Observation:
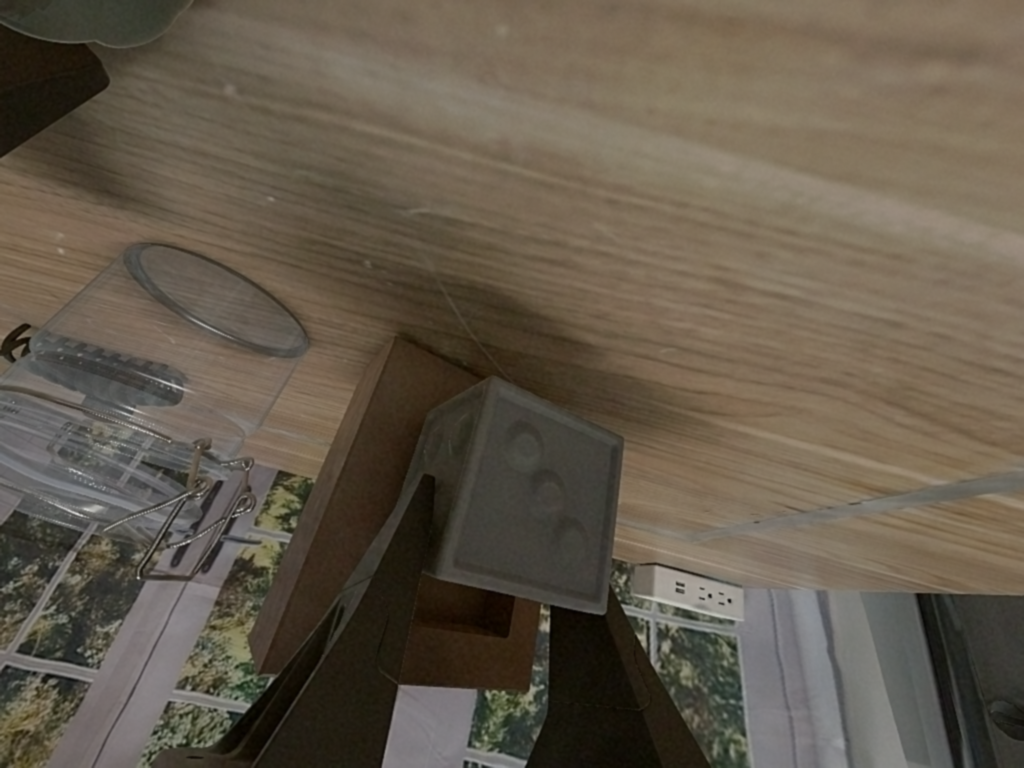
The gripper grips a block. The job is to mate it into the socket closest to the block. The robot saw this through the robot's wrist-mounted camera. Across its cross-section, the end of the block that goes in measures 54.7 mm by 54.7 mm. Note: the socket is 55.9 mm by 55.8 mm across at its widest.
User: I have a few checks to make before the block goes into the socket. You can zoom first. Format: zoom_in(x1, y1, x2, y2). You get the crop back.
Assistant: zoom_in(270, 290, 730, 750)
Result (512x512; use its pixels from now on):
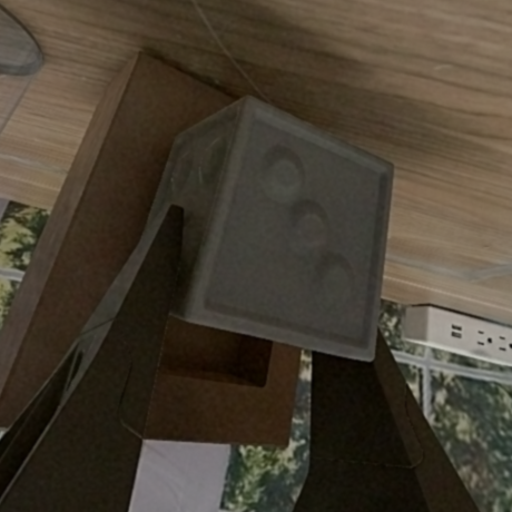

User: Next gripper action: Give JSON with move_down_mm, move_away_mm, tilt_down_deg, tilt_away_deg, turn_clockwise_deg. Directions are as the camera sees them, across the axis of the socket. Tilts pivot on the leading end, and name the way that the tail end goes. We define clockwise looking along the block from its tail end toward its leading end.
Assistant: {"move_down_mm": 22.5, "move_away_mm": 10.1, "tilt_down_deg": -2, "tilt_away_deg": 5, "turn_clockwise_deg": 0}

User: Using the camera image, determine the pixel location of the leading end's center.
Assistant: [220, 230]

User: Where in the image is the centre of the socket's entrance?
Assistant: [221, 294]

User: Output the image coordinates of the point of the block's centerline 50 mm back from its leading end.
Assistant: [300, 227]

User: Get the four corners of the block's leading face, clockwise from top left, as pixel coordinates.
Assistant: [175, 133], [296, 182], [266, 326], [120, 294]

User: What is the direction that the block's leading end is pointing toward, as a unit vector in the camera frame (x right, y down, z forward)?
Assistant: [-0.52, 0.25, 0.82]

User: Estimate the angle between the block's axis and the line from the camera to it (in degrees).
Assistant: 25°

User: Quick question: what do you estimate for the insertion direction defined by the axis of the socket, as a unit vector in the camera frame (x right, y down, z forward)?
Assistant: [-0.59, 0.27, 0.76]

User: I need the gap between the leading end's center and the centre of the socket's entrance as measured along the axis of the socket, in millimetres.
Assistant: 13.6 mm

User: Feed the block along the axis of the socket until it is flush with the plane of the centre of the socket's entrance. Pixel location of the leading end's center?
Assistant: [203, 231]
